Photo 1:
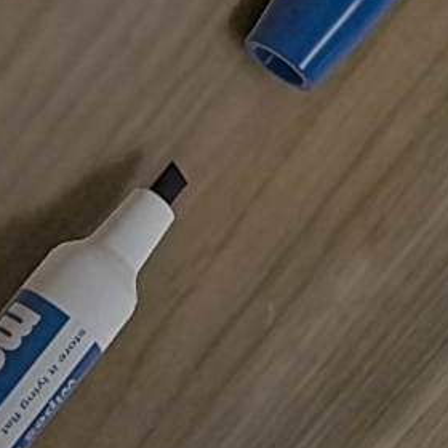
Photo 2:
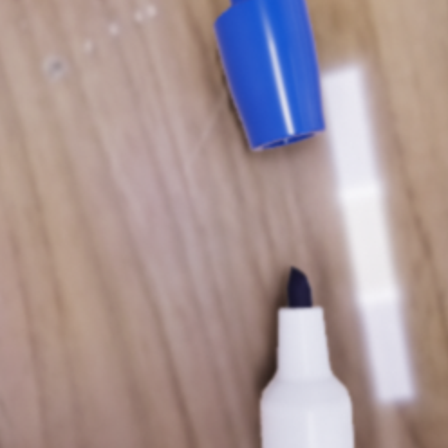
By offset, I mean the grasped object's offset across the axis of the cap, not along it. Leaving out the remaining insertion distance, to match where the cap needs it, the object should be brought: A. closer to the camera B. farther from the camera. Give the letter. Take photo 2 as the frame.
B
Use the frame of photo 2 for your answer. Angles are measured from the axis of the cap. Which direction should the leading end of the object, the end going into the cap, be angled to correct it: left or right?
left
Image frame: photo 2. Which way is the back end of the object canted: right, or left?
It's canted left.
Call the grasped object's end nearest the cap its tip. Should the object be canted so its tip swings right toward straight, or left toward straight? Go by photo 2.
Left
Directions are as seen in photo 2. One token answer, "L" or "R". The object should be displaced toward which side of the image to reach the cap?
R
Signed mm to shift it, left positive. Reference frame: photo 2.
-4.3 mm
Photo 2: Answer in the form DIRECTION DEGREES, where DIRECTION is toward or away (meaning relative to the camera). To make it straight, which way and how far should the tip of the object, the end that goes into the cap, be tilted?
toward 13.2
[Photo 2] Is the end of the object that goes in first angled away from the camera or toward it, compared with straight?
away
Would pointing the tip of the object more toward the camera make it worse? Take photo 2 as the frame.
No
